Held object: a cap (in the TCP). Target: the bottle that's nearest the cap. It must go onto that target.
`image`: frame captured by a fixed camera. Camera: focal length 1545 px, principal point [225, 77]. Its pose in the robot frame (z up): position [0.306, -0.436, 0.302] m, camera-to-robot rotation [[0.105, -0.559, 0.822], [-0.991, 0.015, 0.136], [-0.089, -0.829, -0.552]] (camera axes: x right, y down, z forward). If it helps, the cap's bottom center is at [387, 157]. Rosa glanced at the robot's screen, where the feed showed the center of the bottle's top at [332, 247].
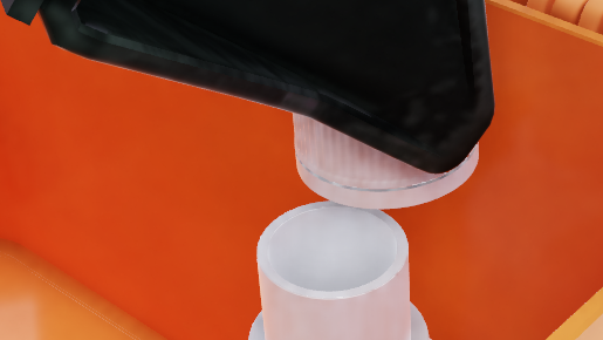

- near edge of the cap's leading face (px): [391, 209]
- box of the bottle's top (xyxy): [256, 199, 408, 299]
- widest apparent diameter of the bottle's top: 152 px
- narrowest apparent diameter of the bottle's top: 99 px
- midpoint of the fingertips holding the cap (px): [463, 23]
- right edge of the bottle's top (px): [409, 244]
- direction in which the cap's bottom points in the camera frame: [0.12, 0.86, 0.50]
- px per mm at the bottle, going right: 6.6
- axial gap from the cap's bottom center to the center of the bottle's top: 0.68 cm
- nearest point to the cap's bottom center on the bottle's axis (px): [329, 212]
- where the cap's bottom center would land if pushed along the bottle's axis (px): [388, 191]
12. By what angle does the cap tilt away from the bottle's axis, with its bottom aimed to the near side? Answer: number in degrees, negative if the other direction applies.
3.3
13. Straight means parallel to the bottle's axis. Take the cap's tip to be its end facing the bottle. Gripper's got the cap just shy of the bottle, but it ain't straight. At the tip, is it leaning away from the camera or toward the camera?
Toward
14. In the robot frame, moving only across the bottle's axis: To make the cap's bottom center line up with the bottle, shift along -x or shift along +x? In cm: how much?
-x, 1.35 cm
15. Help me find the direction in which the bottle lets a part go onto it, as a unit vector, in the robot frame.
[0.00, 0.00, -1.00]
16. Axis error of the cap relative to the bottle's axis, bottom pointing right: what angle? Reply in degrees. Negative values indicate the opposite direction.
1.7
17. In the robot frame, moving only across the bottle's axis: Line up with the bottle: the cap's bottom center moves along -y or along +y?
+y
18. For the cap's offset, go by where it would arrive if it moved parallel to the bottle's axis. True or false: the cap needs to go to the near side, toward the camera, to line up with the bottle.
True
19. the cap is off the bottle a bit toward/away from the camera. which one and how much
away, 12.9 mm
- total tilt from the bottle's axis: 3.7°
